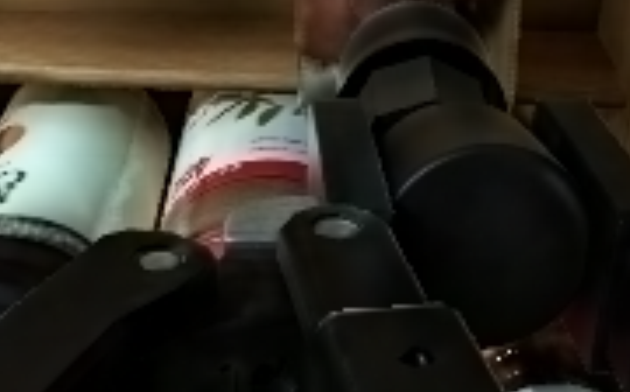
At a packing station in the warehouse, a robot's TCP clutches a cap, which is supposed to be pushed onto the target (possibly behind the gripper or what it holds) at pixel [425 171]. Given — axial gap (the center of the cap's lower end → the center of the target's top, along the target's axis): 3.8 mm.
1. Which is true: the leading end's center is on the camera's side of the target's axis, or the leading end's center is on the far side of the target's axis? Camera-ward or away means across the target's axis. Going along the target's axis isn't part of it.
Far side
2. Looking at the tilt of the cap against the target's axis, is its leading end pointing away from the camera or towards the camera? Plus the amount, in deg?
Away, 6.6°
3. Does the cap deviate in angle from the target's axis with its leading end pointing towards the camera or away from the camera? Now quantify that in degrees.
Away, 6.6°
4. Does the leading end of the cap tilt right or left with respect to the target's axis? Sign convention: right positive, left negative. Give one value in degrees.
-7.0
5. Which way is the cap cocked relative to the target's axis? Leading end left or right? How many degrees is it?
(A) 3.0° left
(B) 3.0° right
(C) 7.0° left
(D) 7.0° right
C
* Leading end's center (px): (452, 194)
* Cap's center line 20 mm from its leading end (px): (484, 252)
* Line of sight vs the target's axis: 27.4°
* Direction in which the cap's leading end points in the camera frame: [-0.03, -0.36, 0.93]
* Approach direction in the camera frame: [0.06, -0.49, 0.87]
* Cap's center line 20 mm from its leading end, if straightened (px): (467, 272)
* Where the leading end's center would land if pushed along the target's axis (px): (450, 180)
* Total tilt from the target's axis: 9.6°
